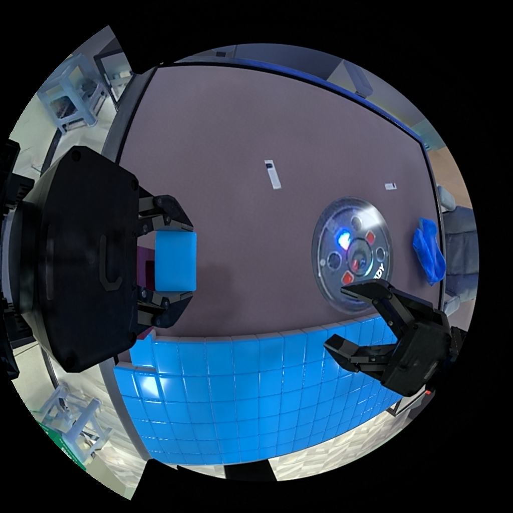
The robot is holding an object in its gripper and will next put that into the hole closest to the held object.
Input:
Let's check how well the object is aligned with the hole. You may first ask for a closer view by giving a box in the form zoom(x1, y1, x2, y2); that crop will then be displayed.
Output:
zoom(70, 160, 280, 370)
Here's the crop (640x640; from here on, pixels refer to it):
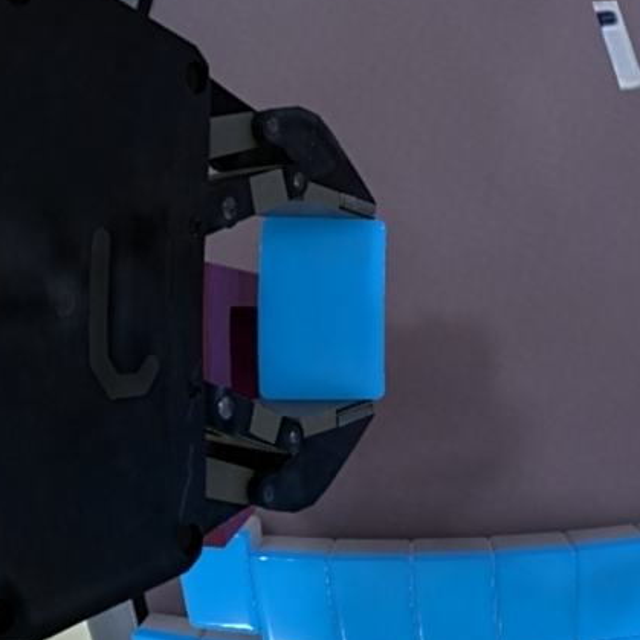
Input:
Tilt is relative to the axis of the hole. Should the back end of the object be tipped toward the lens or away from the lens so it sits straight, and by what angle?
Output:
Toward the lens, 7°
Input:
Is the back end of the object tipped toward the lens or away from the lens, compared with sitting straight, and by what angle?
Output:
Away from the lens, 7°
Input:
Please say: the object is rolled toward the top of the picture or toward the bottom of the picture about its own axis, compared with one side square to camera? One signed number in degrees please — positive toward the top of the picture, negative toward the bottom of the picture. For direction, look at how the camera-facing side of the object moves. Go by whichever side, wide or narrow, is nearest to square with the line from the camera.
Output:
0
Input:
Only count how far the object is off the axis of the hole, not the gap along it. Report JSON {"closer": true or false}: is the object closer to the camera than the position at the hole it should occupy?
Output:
{"closer": true}
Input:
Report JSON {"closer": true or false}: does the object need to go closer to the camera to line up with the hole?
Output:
{"closer": false}
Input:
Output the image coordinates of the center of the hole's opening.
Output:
(246, 393)
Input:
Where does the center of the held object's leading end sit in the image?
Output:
(265, 307)
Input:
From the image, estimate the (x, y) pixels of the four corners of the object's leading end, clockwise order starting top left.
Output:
(261, 217), (274, 229), (272, 386), (259, 398)
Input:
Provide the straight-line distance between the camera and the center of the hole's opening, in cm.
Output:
18.6 cm
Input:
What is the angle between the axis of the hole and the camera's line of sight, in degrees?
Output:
72
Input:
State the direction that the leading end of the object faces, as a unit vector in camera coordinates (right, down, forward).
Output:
[-0.94, -0.02, -0.35]
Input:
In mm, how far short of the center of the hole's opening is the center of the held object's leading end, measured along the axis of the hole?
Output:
7.0 mm
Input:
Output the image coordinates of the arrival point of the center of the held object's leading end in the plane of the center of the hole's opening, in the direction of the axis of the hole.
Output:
(244, 307)
